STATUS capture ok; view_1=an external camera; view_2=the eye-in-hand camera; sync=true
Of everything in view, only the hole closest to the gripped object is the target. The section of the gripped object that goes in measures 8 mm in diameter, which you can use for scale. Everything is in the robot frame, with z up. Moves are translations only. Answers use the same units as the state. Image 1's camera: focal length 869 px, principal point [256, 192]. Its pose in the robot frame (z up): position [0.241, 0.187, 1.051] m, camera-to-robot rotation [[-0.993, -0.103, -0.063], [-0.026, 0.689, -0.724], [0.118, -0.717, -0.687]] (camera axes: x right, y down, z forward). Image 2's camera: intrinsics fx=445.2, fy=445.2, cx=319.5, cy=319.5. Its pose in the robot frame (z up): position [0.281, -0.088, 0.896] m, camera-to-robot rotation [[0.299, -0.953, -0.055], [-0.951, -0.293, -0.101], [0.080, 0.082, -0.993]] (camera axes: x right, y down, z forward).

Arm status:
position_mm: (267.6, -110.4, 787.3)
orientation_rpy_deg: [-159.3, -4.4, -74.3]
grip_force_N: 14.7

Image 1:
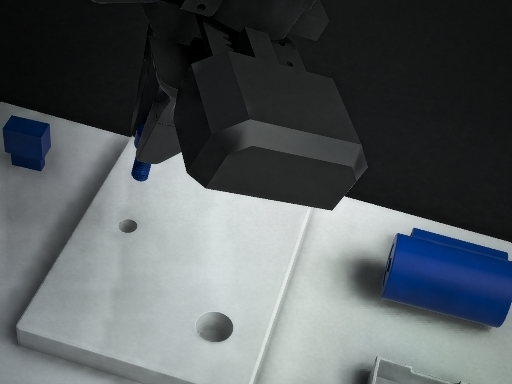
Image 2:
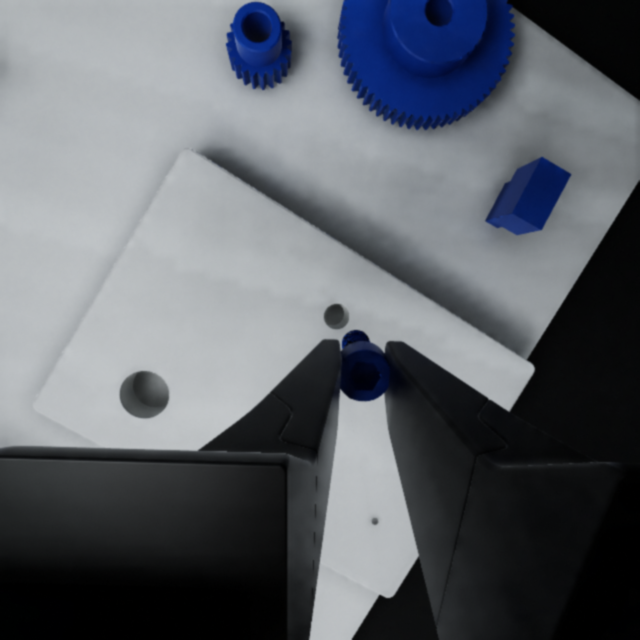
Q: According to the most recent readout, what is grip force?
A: 14.7 N

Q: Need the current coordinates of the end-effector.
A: (267.6, -110.4, 787.3)

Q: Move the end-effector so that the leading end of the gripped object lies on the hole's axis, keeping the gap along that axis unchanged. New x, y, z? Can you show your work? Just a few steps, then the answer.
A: Now at (267.6, -110.4, 787.3)
Move by (4.5, 3.2, 0.0)
x: 267.6 + 4.5 = 272.1
y: -110.4 + 3.2 = -107.2
z: 787.3 + 0.0 = 787.3
Final answer: (272.1, -107.2, 787.3)
